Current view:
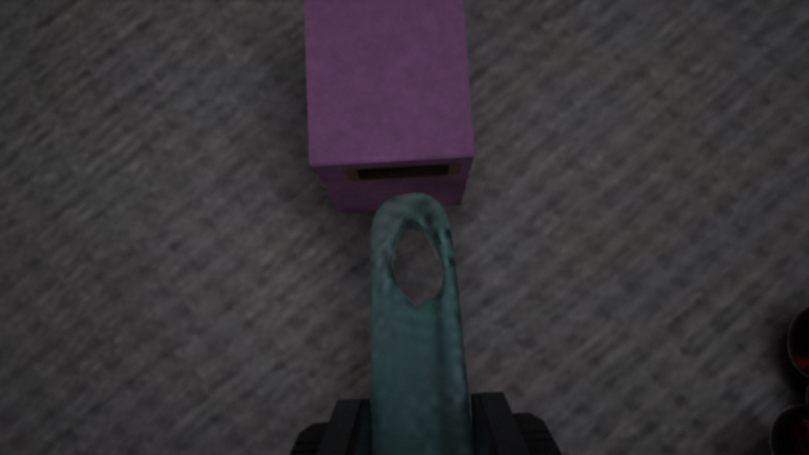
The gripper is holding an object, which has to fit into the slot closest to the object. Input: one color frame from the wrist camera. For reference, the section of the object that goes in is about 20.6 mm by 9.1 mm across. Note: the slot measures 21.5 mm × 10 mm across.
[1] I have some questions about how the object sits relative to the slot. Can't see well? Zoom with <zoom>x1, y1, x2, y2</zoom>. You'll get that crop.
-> <zoom>200, 55, 600, 455</zoom>
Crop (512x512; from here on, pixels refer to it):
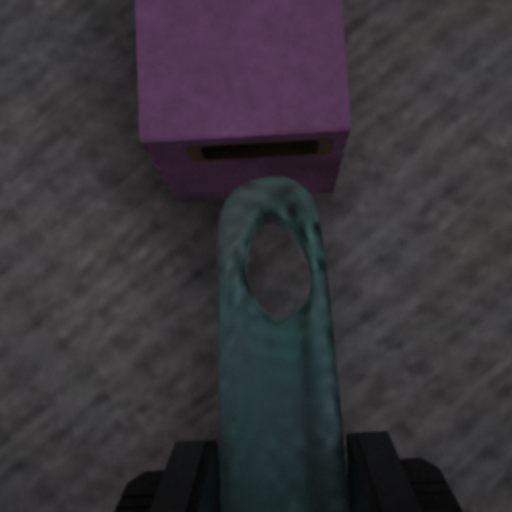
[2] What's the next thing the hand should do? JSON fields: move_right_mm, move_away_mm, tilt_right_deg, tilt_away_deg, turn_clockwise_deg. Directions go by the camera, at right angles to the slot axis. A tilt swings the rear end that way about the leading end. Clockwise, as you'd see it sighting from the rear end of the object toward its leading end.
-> {"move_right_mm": -1.2, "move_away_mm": -2.5, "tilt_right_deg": 0, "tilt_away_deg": 5, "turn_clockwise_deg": 0}
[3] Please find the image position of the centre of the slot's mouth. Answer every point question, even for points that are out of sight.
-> [260, 150]
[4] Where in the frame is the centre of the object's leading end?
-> [268, 181]
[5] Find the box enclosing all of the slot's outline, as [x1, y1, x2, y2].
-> [199, 139, 319, 160]
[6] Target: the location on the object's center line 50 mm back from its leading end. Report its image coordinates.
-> [284, 458]
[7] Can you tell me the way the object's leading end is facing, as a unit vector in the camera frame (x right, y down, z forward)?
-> [-0.05, -0.96, 0.26]
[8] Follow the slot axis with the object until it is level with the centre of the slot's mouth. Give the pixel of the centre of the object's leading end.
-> [267, 153]
